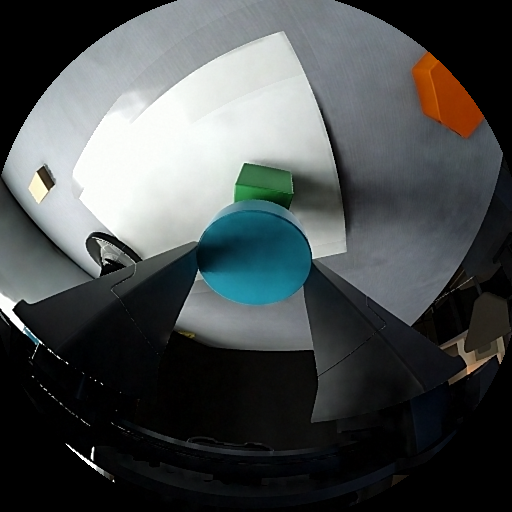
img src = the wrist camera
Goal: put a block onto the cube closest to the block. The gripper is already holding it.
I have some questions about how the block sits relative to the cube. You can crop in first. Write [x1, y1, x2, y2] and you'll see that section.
[190, 150, 360, 320]
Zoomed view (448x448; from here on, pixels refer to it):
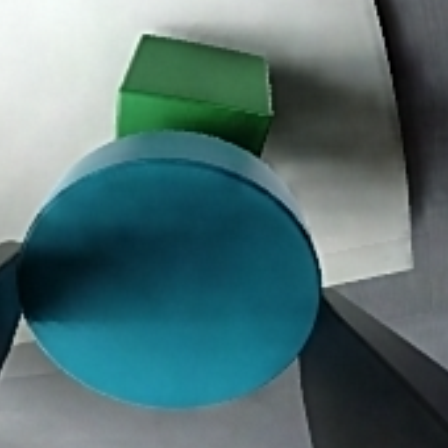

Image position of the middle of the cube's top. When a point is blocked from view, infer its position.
(184, 163)

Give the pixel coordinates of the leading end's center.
(171, 261)

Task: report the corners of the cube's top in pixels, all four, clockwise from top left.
(116, 88), (275, 116), (240, 226), (109, 204)

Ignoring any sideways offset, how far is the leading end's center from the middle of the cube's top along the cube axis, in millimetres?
12 mm

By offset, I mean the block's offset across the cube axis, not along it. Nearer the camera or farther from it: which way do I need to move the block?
Nearer the camera.

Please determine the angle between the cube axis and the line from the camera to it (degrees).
38

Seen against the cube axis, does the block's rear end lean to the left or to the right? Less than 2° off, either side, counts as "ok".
ok

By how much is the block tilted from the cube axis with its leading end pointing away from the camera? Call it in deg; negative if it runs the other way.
17

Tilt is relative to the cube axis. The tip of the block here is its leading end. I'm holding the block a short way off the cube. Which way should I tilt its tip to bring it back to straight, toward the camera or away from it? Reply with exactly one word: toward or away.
toward

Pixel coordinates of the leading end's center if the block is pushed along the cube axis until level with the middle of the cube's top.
(178, 217)
